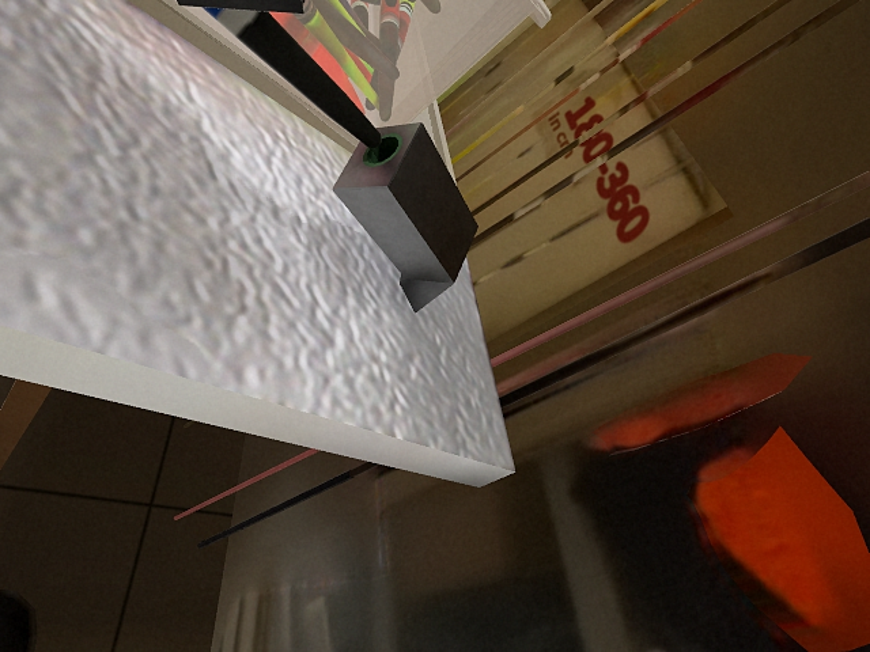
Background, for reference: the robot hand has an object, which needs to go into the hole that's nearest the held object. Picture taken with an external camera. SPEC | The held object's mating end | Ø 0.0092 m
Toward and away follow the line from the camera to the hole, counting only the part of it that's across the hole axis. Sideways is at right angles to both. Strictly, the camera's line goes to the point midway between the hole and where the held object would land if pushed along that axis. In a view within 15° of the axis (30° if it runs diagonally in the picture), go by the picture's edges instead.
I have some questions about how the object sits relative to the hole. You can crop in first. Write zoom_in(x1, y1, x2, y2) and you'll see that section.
zoom_in(230, 20, 420, 210)
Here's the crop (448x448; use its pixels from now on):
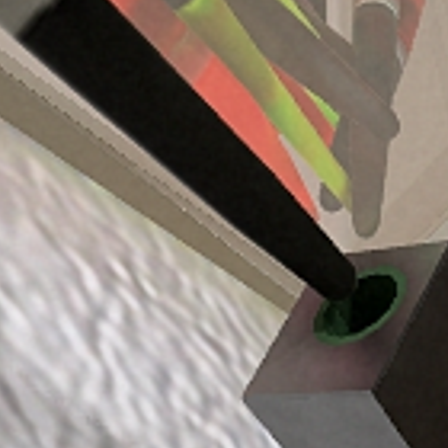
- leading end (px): (348, 290)
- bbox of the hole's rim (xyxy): [322, 273, 397, 337]
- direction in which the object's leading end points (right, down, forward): [0.65, 0.45, 0.61]
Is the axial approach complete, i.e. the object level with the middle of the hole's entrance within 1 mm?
yes
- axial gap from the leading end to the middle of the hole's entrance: 0.8 mm
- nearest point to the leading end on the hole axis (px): (356, 300)
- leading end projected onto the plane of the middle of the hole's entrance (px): (351, 295)
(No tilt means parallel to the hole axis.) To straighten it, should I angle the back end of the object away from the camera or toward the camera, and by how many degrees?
Toward the camera, 9 degrees
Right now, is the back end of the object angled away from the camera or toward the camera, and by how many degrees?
Away from the camera, 9 degrees
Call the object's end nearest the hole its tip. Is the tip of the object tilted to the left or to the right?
The tip is tilted to the right.
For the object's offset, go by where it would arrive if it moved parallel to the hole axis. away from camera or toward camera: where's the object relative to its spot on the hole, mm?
away from camera, 2.9 mm
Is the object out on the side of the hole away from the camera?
Yes
